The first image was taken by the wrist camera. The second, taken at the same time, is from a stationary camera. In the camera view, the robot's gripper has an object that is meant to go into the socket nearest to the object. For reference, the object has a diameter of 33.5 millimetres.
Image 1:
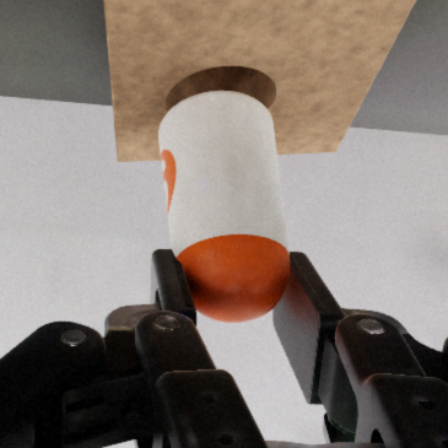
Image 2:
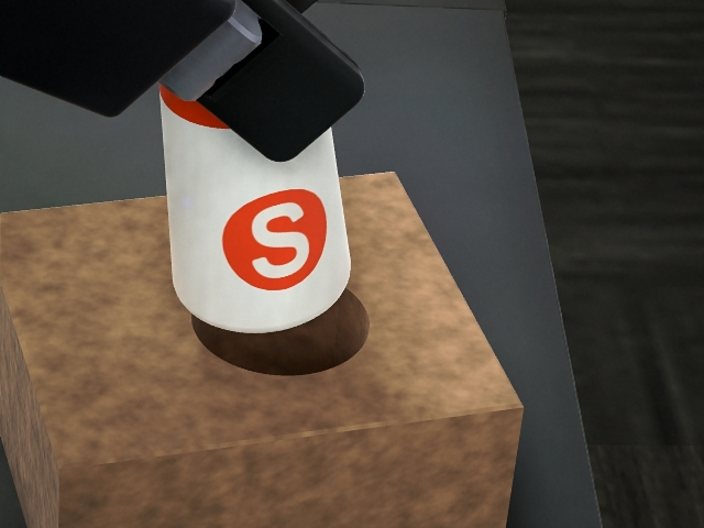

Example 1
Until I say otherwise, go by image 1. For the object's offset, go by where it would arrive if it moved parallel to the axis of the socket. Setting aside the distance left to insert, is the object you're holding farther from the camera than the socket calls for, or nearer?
Nearer
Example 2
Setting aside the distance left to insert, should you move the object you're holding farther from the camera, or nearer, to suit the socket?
Farther
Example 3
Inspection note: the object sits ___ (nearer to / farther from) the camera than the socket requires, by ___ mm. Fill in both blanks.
Nearer to, 6 mm
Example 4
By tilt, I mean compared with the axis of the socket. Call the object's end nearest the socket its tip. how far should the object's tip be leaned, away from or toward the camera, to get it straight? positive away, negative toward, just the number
-9°
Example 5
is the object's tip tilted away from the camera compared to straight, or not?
yes
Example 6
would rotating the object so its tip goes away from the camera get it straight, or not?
no
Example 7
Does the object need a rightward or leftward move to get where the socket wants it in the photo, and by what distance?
Rightward, 3 mm
